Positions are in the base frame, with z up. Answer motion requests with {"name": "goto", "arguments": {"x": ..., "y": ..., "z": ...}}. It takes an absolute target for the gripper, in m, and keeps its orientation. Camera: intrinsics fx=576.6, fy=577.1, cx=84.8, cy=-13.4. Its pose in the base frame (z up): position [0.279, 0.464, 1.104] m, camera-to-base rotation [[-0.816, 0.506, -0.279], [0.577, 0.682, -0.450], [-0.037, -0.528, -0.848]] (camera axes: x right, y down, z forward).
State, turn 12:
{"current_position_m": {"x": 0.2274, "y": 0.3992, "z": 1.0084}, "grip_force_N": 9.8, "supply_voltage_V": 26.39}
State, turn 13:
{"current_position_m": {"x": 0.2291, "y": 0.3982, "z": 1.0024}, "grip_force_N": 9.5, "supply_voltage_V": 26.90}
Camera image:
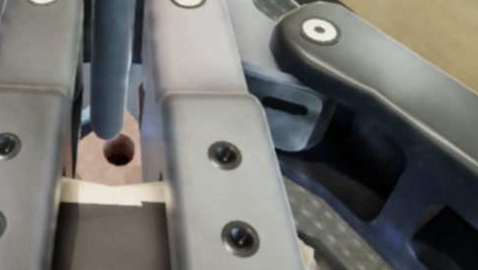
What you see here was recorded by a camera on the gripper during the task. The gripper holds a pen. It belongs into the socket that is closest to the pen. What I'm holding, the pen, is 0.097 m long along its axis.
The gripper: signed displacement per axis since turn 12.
{"x": 0.0017, "y": -0.0010, "z": -0.0060}
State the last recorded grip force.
9.5 N
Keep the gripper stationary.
{"name": "goto", "arguments": {"x": 0.2291, "y": 0.3982, "z": 1.0024}}
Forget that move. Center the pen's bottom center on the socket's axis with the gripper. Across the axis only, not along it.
{"name": "goto", "arguments": {"x": 0.2245, "y": 0.3991, "z": 1.0024}}
